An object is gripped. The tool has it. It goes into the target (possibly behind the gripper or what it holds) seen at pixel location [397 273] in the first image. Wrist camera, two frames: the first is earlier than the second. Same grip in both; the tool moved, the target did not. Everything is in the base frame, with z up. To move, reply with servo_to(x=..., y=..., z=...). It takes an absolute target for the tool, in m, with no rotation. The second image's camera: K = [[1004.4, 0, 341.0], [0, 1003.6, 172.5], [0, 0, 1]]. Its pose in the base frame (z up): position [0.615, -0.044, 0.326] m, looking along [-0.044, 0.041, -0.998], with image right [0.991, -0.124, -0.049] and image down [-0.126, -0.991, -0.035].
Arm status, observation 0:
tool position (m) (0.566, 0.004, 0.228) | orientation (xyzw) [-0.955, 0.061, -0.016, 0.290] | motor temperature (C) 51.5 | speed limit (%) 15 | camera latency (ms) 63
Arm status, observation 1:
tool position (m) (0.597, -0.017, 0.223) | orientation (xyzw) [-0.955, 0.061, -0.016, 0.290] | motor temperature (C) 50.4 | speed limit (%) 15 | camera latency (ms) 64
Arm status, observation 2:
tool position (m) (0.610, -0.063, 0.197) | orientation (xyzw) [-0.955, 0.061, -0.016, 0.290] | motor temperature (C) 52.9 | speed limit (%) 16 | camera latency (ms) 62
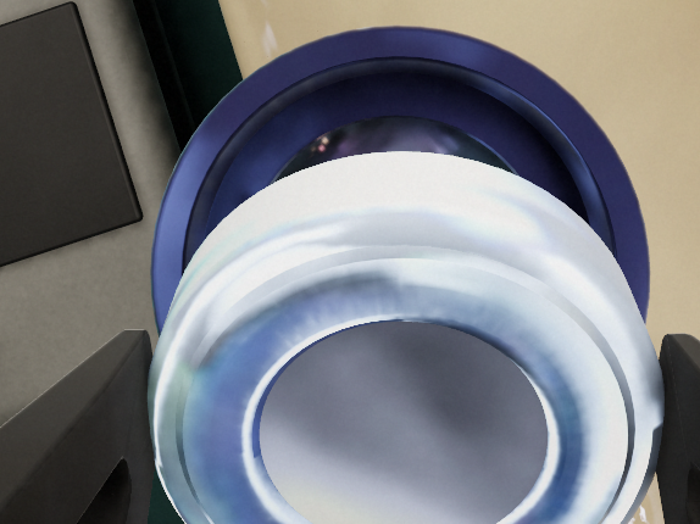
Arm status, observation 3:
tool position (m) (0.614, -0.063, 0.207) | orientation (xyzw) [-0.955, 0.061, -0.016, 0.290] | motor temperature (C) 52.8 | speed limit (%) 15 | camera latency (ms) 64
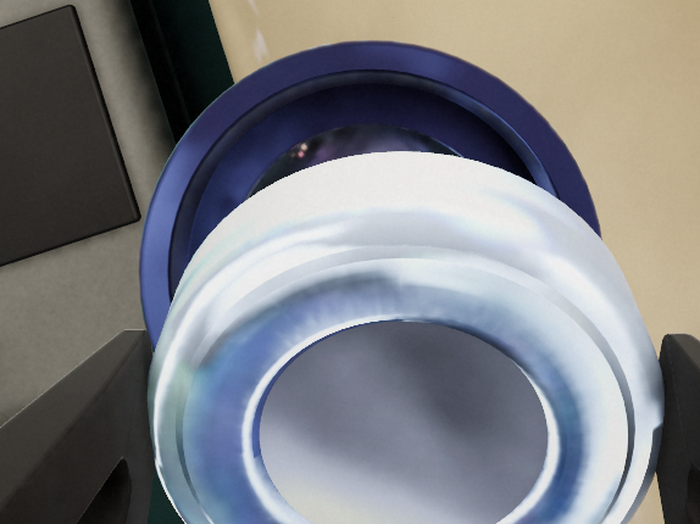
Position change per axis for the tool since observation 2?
(0.004, 0.000, 0.010)
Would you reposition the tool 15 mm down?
servo_to(x=0.614, y=-0.063, z=0.192)
